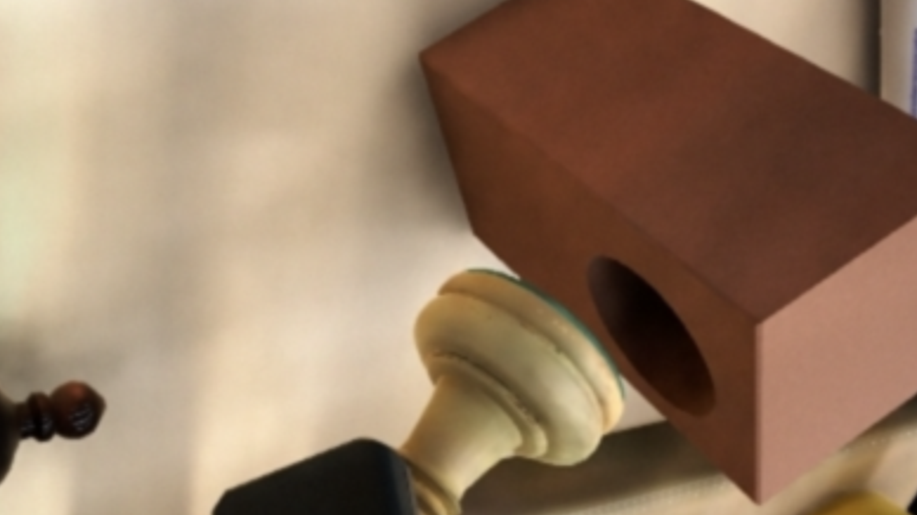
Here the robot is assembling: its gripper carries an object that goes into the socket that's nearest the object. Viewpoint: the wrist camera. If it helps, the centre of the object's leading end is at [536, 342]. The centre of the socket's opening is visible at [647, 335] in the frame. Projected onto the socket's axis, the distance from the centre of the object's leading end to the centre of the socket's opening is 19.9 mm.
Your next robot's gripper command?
Tilt the object's rear end 15° toward the top of the picture and 9° further from the camera, pivoting on its leading end. Shift the object 8.0 mm toward the bottom of the picture and 18.9 mm further from the camera. Then guide it straight in.

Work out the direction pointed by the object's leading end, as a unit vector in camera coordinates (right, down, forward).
[0.64, -0.70, 0.31]

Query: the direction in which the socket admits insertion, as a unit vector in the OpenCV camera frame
[0.83, -0.54, 0.14]

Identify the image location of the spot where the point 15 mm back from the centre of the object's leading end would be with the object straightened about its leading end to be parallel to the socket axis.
[442, 404]

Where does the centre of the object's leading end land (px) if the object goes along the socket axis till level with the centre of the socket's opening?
[655, 263]
